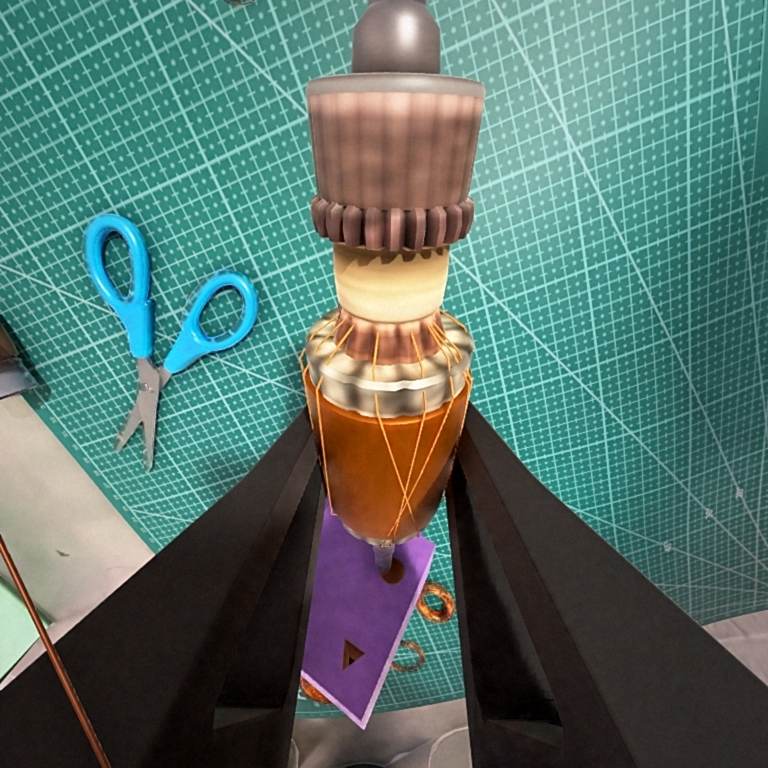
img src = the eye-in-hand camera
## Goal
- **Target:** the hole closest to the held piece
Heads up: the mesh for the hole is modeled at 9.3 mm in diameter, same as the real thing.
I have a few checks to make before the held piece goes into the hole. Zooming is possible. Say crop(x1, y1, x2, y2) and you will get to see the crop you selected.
crop(340, 510, 440, 610)
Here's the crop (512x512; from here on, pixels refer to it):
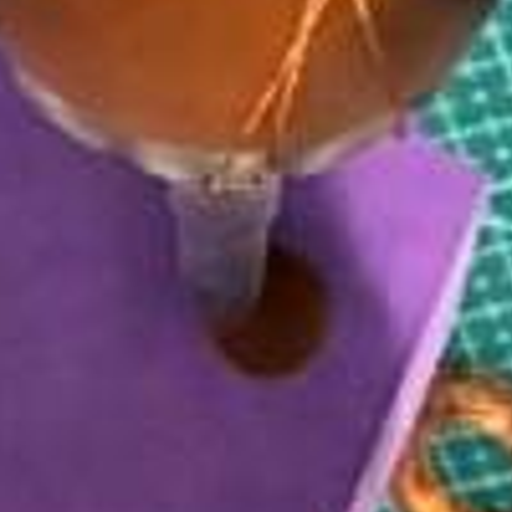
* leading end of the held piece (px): (221, 279)
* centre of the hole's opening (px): (267, 309)
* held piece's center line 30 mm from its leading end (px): (226, 106)
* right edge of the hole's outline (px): (326, 314)
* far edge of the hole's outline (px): (270, 246)
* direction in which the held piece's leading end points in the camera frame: [-0.01, 0.77, 0.64]
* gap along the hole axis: 0.6 mm
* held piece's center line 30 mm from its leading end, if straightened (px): (228, 97)
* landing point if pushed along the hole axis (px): (221, 282)
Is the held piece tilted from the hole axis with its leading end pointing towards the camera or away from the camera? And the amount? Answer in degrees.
away, 1 degree
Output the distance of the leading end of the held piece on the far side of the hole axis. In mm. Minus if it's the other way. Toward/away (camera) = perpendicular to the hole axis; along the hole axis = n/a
+1.7
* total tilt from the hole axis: 1 degree
